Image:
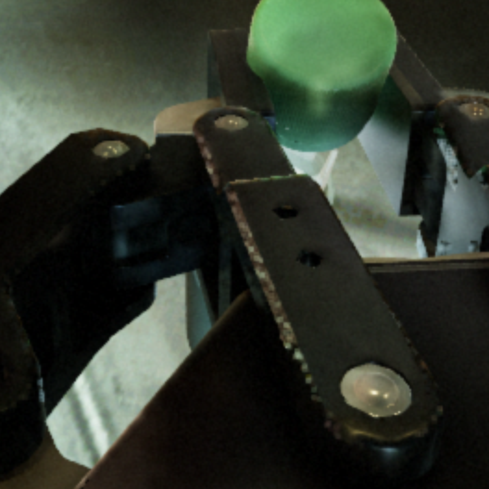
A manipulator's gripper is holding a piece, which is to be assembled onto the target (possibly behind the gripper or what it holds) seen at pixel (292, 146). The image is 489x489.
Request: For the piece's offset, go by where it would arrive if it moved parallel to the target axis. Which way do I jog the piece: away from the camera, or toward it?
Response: away
